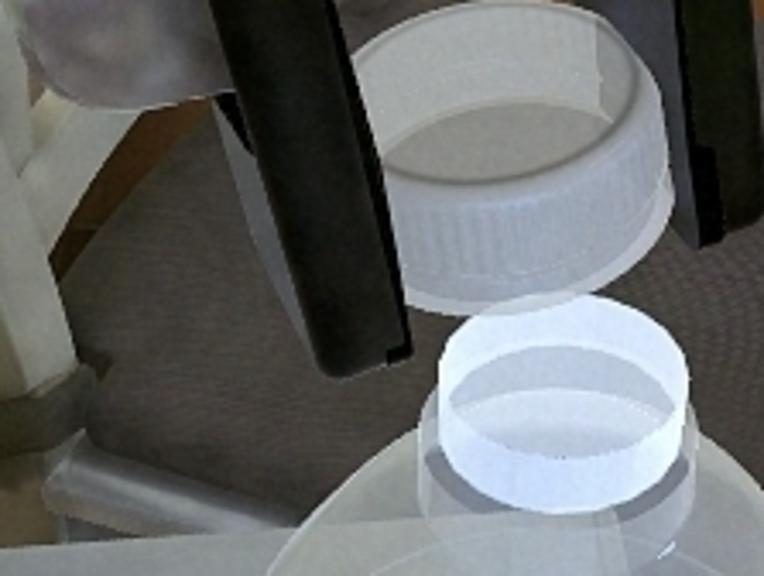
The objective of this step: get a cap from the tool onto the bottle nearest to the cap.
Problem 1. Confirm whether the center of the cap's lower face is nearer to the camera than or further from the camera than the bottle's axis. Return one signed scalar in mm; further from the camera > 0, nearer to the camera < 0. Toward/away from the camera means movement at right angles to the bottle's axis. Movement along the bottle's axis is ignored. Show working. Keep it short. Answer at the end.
Leading end at (506, 198), bottle at (564, 369)
Gap along the axis ≈ 17.1 mm
Pushed straight on, it lands at (500, 356)
Its miss has a component of 10.7 px further from the camera
Scale that way ≈ 7.56 px/mm
Offset = 10.7 / 7.56 = 1.4 mm
Answer: 1.4

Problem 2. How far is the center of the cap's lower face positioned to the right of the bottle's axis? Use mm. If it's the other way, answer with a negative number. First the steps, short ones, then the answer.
Leading end at (506, 198), bottle at (564, 369)
Gap along the axis ≈ 17.1 mm
Pushed straight on, it lands at (500, 356)
Its miss has a component of 64.4 px to the left
Scale that way ≈ 11.45 px/mm
Offset = 64.4 / 11.45 = 5.6 mm
Answer: -5.6

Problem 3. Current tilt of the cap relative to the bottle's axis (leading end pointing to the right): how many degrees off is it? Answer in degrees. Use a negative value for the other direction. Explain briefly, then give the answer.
Leading end at (506, 198)
10 mm back along its center line: (491, 102)
If it were straight, that would be at (510, 95)
The difference has a component of 18.3 px to the left
At about 12.82 px/mm, that's 18.3 / 12.82 = 1.4 mm
Its tail end leans asin(1.4 / 10) = 8° that way, so its leading end points to the right
Answer: 8

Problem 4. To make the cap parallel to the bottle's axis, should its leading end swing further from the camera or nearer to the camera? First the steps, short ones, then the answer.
If it were straight, the cap would be seen about 54° from end-on
It's seen about 50° from end-on
Its tail end leans 54 - 50 = 4° nearer to the camera, so its leading end points further from the camera
Answer: nearer
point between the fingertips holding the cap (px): (515, 239)
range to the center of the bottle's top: 14.7 cm
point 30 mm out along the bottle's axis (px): (583, 77)
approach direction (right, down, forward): [-0.11, 0.83, 0.55]
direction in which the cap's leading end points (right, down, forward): [0.03, 0.77, 0.64]
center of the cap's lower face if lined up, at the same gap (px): (574, 211)
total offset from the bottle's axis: 5.8 mm
